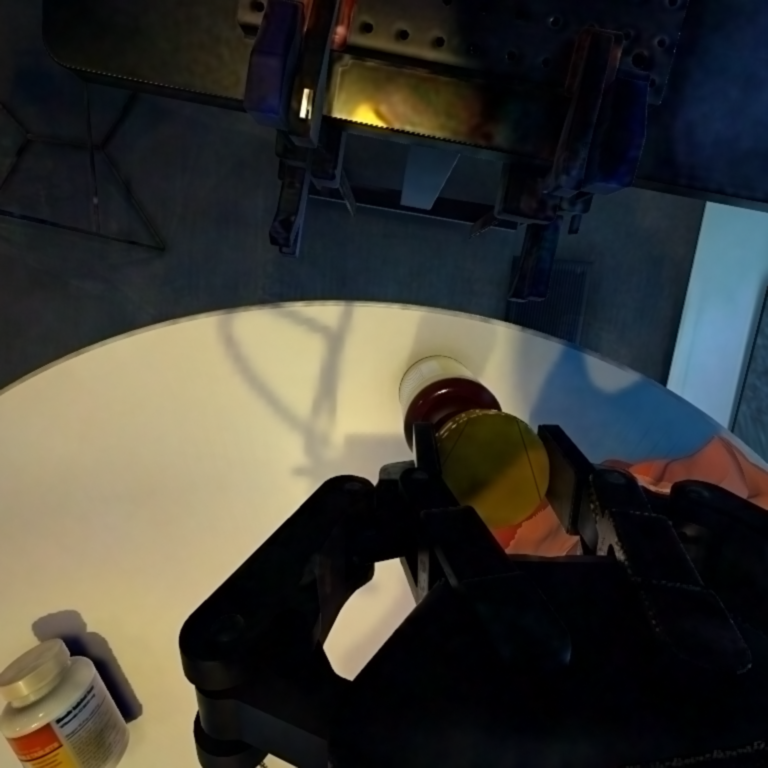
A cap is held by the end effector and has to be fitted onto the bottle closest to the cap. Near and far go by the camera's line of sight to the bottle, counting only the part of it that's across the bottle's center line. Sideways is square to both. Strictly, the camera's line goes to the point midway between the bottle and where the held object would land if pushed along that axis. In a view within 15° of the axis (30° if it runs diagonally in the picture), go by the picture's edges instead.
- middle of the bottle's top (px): [463, 446]
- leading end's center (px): [482, 462]
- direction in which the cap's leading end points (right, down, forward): [0.01, -0.04, 1.00]
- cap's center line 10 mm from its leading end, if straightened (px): [488, 473]
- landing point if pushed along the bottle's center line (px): [467, 436]

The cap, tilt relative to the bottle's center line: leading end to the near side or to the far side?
far side

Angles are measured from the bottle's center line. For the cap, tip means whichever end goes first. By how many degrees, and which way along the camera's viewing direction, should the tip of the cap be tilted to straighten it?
9° toward the camera

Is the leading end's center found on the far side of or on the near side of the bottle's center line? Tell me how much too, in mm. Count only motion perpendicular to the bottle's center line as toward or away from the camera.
near side, 3 mm

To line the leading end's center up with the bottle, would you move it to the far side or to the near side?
far side
